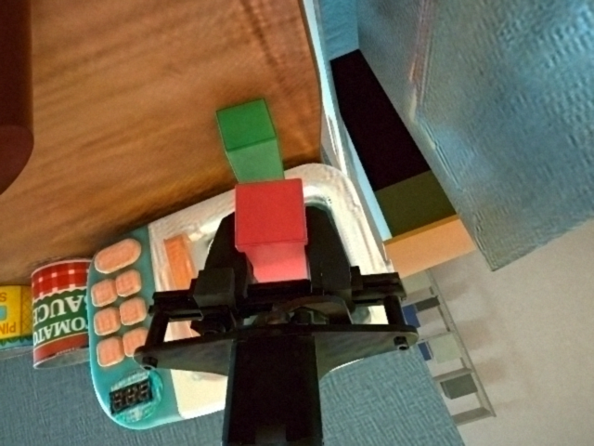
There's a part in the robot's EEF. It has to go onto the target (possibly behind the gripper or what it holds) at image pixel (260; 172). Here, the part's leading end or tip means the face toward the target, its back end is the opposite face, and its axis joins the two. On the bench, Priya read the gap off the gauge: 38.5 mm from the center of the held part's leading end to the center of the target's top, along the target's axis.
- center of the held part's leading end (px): (275, 209)
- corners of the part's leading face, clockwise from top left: (234, 183), (301, 176), (306, 229), (256, 233)
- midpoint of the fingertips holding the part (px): (276, 226)
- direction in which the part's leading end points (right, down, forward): [-0.07, -0.91, 0.40]
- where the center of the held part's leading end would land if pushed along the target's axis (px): (257, 148)
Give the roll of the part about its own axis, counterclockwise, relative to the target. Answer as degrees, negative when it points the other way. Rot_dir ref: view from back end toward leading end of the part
0
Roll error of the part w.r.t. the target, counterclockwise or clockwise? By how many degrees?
0°
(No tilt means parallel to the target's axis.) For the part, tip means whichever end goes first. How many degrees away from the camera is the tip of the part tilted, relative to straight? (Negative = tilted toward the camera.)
2°
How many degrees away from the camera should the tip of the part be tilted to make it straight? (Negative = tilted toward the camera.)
-2°
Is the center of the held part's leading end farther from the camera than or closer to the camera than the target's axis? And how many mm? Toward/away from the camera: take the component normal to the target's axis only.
closer, 25.3 mm
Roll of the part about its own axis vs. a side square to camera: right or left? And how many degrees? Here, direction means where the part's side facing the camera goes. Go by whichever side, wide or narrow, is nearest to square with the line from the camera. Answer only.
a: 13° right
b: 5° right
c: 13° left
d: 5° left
d
